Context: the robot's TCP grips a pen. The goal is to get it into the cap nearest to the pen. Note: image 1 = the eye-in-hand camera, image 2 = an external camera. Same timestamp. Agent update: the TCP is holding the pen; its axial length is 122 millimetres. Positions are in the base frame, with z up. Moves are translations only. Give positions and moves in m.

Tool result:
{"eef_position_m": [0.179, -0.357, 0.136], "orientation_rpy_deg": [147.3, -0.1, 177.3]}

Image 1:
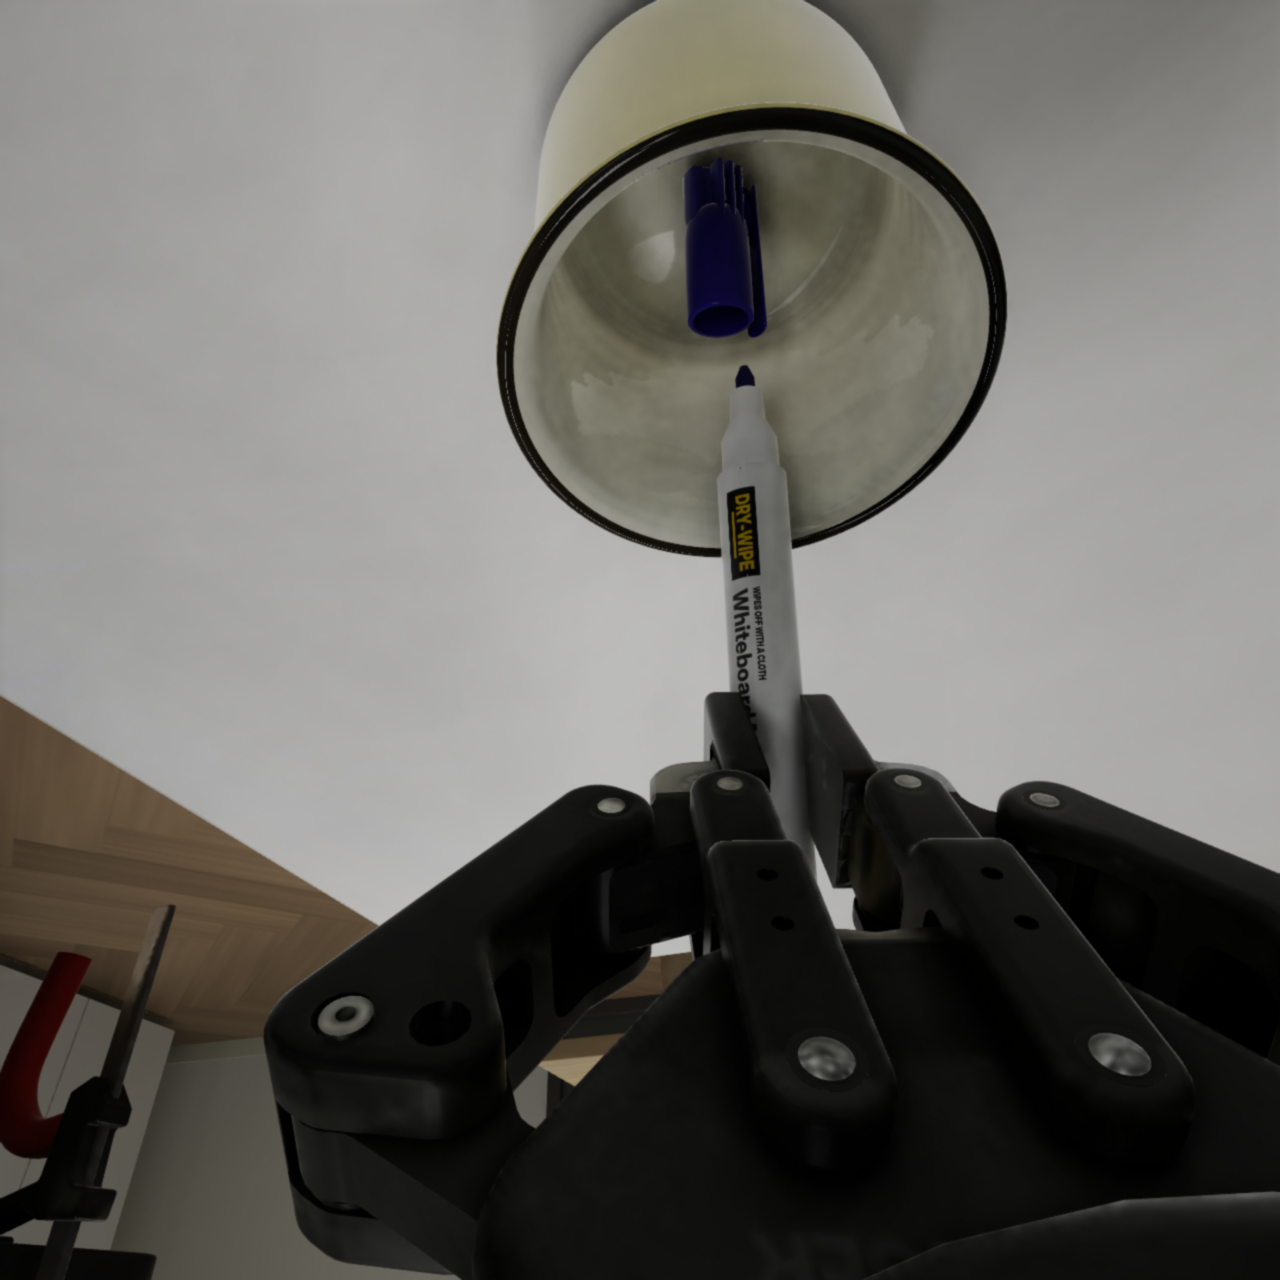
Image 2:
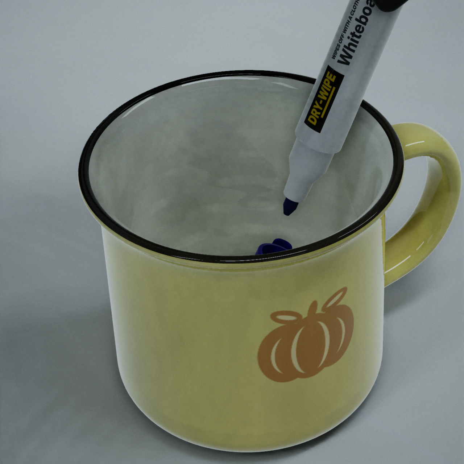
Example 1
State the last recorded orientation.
[147.3, -0.1, 177.3]
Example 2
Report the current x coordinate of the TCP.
0.179 m
